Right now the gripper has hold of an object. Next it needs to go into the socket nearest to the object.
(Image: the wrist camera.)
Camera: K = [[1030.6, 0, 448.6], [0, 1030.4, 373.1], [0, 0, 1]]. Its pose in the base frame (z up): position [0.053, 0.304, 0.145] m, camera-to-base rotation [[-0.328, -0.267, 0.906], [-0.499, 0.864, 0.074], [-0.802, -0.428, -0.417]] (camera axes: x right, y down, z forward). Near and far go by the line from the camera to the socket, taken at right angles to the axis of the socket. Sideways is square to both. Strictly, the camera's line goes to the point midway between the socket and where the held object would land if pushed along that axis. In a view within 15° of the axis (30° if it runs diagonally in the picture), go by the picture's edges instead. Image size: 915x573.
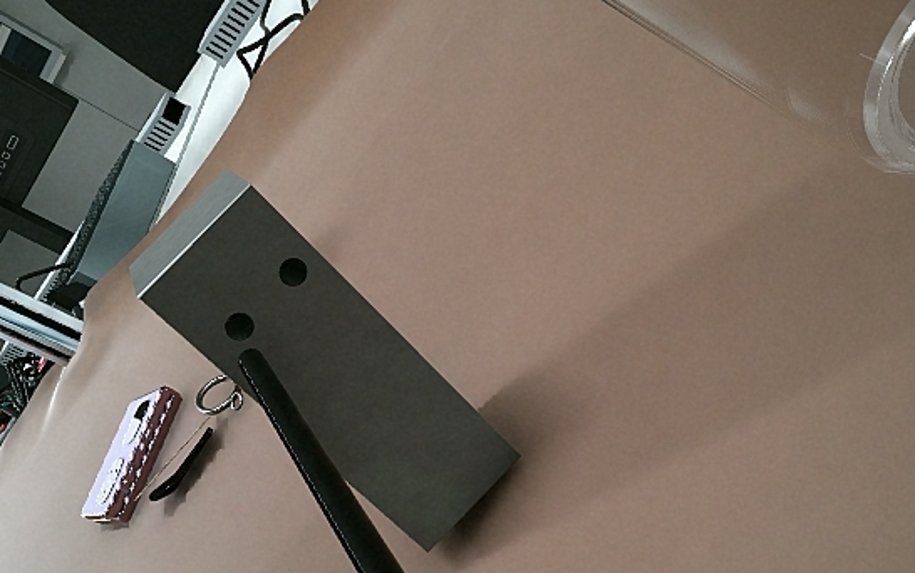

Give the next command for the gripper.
Tilt the object's back end 6° toward the camera, pivoting on its leading end. Move the object 1.9 mm right and 0.7 mm toward the camera. Then push it straight in.
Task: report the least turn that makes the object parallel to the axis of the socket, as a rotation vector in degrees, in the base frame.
[0, 6, 3]
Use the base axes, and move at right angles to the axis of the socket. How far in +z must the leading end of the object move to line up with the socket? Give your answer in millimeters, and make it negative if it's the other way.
-0.4
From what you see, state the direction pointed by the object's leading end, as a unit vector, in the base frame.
[0.99, -0.06, 0.10]
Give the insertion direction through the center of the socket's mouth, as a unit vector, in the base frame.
[1.00, 0.00, 0.00]
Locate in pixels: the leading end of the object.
(251,361)
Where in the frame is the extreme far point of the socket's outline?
(247,338)
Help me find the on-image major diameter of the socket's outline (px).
30 px
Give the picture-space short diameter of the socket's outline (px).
28 px
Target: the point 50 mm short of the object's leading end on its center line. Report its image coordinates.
(310,458)
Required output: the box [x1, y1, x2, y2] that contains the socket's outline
[225, 312, 254, 340]
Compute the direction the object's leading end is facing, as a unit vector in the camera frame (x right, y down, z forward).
[-0.38, -0.36, 0.86]
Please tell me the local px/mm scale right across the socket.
4.2
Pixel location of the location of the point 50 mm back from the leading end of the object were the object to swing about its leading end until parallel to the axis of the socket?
(295,434)
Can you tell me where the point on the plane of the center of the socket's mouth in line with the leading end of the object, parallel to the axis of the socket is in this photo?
(234,333)
